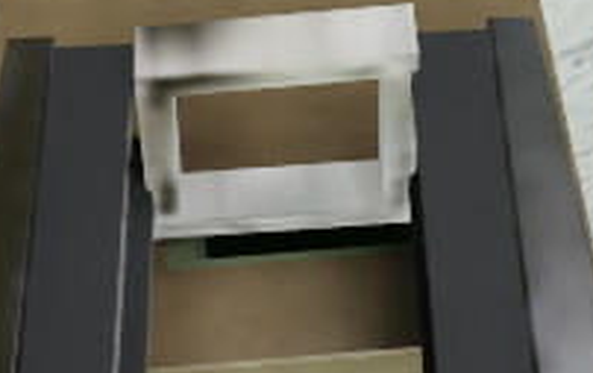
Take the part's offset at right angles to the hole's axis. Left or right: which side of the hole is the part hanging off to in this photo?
left

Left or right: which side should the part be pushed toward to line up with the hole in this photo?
right

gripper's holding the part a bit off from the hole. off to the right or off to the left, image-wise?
to the left
